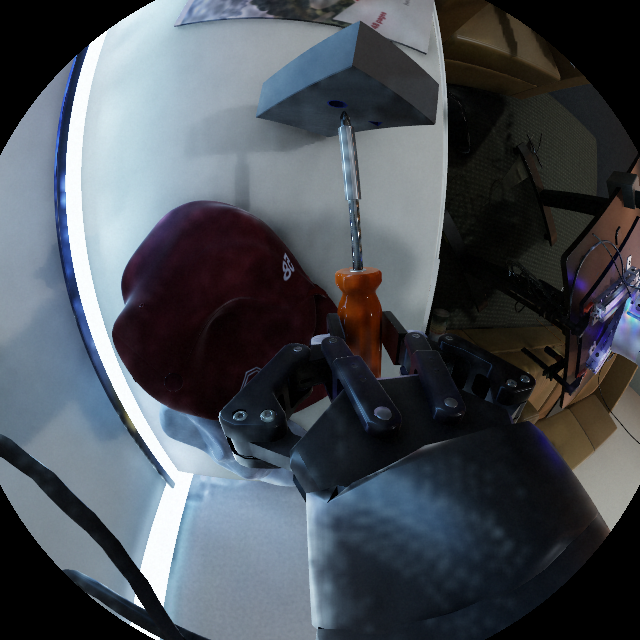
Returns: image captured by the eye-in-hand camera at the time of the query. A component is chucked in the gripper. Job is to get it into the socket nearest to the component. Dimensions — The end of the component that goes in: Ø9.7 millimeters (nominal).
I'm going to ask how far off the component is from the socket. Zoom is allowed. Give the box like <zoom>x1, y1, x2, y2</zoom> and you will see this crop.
<zoom>290, 60, 390, 160</zoom>
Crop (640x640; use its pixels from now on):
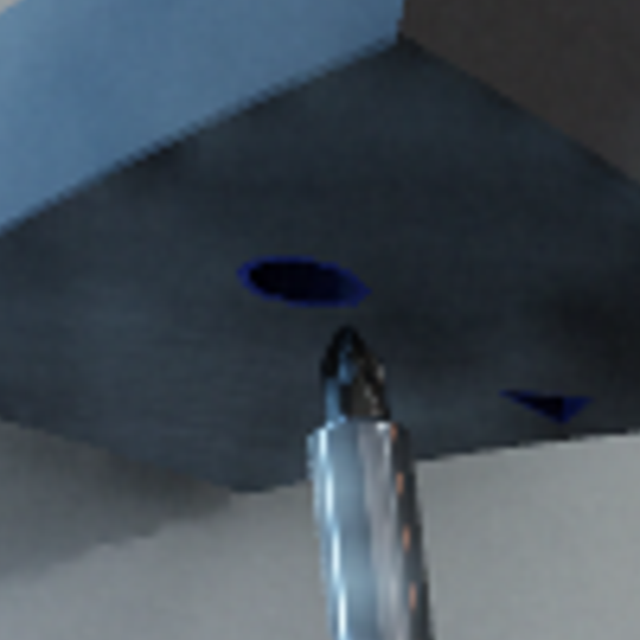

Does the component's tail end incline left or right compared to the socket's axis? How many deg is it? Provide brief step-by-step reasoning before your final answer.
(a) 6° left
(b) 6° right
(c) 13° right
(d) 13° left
Leading end at (346, 327)
30 mm back along its center line: (377, 597)
If it were straight, that would be at (300, 597)
The difference has a component of 75.2 px right
At about 10.7 px/mm, that's 75.2 / 10.7 = 7.0 mm
Its tail end leans asin(7.0 / 30) = 13° that way, so its leading end points left
So: c

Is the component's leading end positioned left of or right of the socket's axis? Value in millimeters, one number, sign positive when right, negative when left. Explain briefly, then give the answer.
Leading end at (346, 327), socket at (303, 282)
Gap along the axis ≈ 3.8 mm
Pushed straight in, it lands at (351, 296)
Its miss has a component of 50.0 px right
Scale that way ≈ 10.54 px/mm
Offset = 50.0 / 10.54 = 4.7 mm
So: 4.7

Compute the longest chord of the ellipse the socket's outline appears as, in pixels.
109

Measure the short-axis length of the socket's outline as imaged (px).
40

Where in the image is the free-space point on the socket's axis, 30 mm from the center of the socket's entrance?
(257, 549)

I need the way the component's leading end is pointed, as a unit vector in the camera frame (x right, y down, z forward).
[-0.09, -0.92, -0.37]
